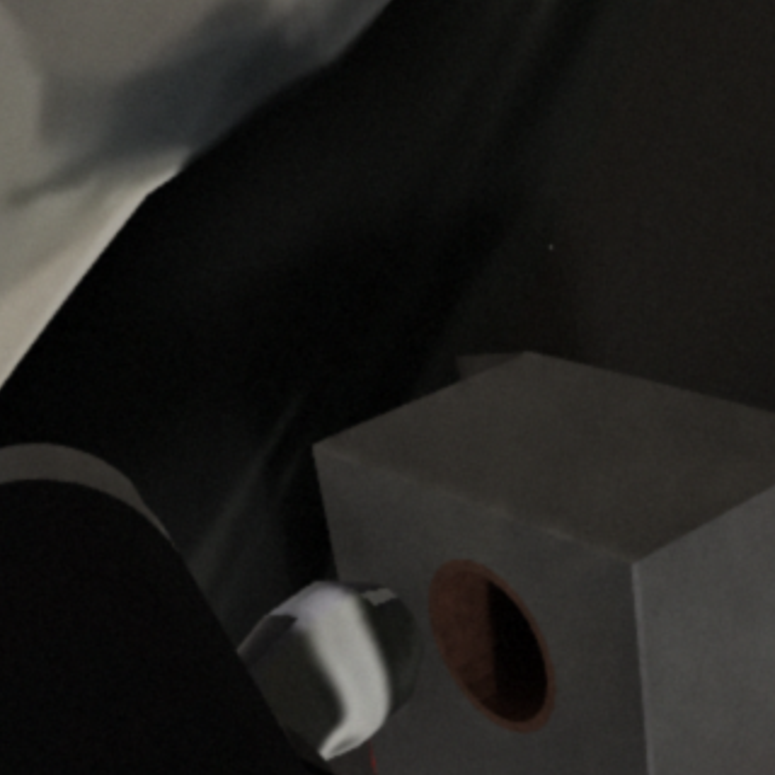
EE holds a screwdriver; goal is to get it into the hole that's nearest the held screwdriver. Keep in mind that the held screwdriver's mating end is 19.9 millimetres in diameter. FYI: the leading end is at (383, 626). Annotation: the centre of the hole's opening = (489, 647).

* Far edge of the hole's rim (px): (452, 665)
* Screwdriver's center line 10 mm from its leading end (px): (331, 666)
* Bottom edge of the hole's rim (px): (528, 721)
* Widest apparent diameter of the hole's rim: 167 px
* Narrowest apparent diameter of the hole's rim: 88 px
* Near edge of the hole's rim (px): (531, 627)
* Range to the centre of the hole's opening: 19.8 cm
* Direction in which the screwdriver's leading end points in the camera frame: [0.68, -0.53, 0.50]
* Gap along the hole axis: 12.5 mm
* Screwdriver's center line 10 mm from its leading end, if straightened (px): (321, 658)
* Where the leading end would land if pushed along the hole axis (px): (455, 588)
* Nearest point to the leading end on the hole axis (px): (418, 686)
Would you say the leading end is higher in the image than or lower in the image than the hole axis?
Higher
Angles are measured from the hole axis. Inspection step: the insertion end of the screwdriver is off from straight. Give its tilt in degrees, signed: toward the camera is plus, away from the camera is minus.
-6°
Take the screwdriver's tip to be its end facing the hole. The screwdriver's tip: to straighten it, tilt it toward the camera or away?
Toward, by 6°.
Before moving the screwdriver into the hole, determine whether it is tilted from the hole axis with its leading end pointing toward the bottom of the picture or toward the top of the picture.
Up
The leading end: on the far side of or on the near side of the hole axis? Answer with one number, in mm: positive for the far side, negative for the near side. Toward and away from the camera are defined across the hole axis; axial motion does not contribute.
0.6
